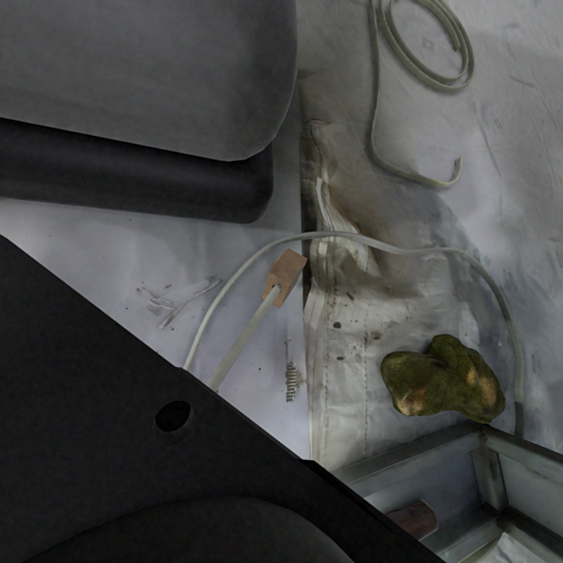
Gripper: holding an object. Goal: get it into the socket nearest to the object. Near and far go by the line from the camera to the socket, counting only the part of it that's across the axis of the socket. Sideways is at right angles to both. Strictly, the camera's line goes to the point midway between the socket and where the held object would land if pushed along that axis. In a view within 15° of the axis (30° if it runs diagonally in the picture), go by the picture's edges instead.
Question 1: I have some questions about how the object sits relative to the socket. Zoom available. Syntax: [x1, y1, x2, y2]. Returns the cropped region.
[230, 230, 330, 330]
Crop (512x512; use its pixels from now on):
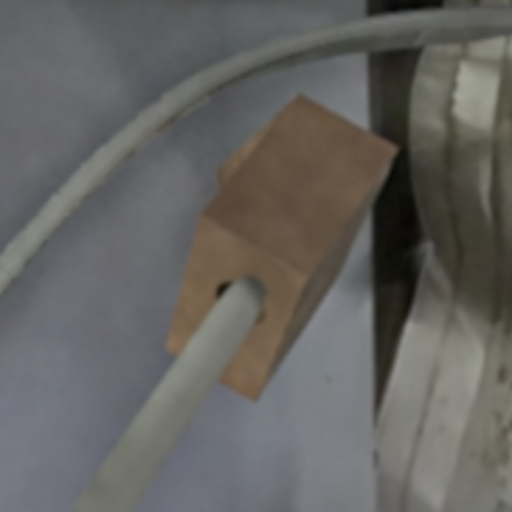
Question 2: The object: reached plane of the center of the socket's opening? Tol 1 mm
yes
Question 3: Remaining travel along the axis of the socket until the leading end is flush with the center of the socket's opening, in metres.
0.0007 m
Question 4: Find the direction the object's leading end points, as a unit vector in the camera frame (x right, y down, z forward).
[0.39, -0.57, 0.73]
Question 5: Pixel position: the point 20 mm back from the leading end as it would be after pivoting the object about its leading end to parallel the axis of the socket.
(196, 364)
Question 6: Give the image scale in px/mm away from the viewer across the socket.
3.1
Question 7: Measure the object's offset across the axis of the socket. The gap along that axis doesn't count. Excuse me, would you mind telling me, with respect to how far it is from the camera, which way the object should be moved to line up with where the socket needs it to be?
Farther from the camera
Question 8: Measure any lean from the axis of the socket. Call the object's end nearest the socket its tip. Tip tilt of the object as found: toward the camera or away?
As found, the tip is tilted 10° away from the camera.
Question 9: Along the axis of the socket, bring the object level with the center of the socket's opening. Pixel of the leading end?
(257, 280)
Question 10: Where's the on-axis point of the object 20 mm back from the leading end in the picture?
(206, 356)
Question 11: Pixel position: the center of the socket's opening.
(240, 303)
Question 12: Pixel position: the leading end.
(255, 283)
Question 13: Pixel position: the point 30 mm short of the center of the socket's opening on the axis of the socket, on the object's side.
(151, 426)
